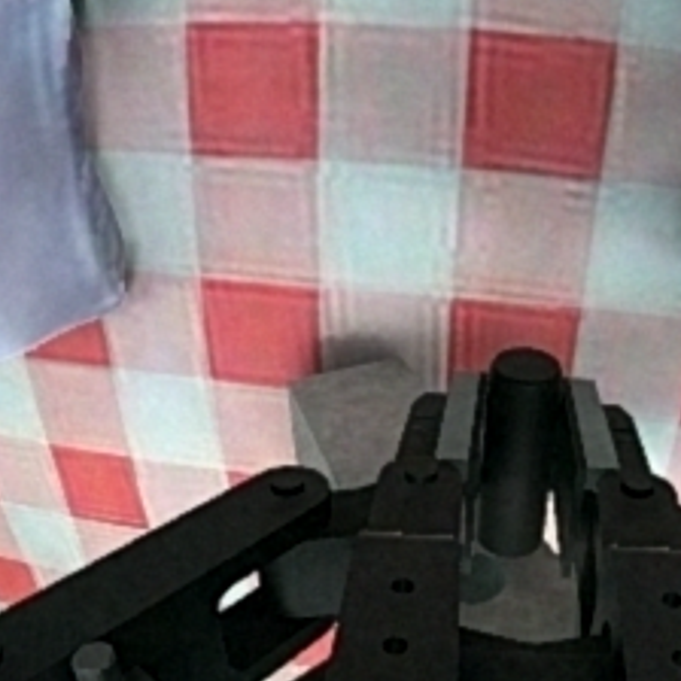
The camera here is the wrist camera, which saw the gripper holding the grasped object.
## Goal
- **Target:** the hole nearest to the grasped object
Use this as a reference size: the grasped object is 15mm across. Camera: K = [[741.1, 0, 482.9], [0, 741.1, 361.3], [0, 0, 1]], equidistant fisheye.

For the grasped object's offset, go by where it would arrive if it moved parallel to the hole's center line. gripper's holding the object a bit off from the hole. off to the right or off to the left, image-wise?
to the right

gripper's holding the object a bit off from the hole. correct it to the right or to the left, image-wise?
to the left

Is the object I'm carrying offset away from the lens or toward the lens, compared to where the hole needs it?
It's offset away from the lens.

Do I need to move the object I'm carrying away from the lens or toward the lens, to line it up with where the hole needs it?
I need to move it toward the lens.
